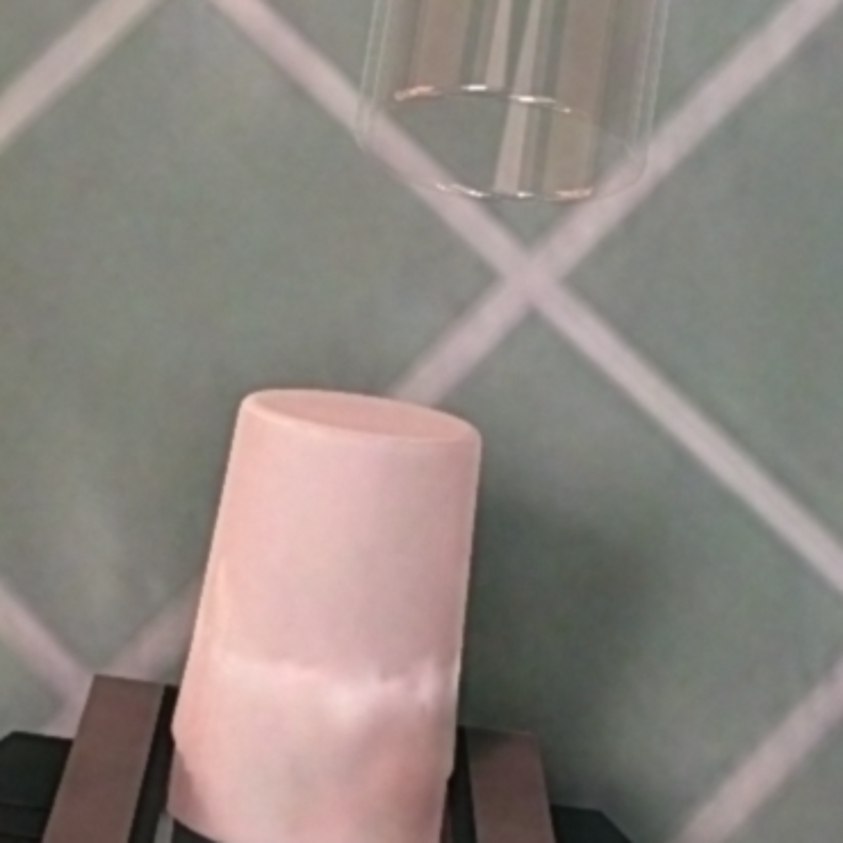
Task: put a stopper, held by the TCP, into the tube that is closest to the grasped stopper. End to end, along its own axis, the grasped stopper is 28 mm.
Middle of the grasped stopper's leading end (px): [362, 412]
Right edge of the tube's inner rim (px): [632, 172]
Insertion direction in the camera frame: [0.17, -0.97, 0.19]
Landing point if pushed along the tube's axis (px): [407, 127]
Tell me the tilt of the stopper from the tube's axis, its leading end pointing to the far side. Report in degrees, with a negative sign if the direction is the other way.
-24
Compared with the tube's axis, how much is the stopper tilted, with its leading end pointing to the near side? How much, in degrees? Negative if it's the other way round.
24
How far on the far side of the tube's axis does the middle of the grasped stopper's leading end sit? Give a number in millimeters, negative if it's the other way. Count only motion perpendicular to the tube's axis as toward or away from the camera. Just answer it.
-2
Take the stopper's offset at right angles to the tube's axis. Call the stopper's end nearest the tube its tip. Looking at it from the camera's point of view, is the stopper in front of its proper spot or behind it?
front
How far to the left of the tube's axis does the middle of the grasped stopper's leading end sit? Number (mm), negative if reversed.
6
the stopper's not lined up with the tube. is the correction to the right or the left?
to the right
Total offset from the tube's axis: 7 mm
